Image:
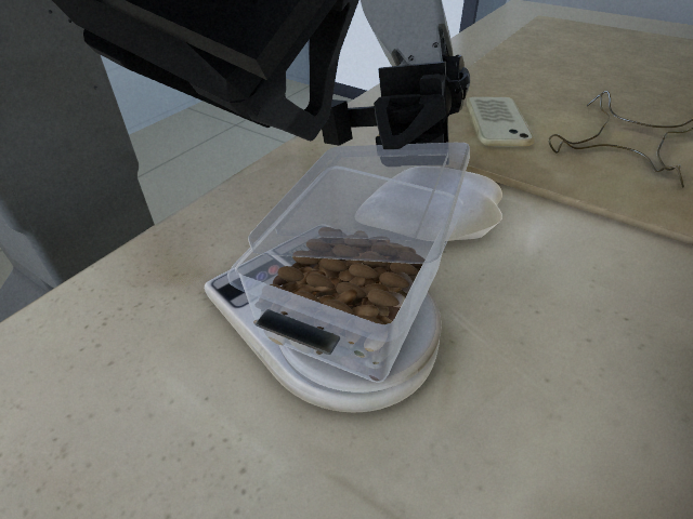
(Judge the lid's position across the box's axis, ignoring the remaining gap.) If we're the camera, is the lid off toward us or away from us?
away from us
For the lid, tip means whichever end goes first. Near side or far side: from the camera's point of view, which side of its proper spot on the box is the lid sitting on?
Far side
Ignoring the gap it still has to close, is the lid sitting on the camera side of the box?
No
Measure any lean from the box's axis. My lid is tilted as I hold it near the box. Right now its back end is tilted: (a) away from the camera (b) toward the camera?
a
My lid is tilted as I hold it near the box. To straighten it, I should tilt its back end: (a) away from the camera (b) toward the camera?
b
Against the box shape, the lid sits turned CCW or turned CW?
CCW
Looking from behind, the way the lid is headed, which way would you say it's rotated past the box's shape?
Counterclockwise.
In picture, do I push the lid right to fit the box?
No
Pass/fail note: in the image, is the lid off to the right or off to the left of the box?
Off to the right
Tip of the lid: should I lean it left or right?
Left.
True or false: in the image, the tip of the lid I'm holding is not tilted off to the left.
True
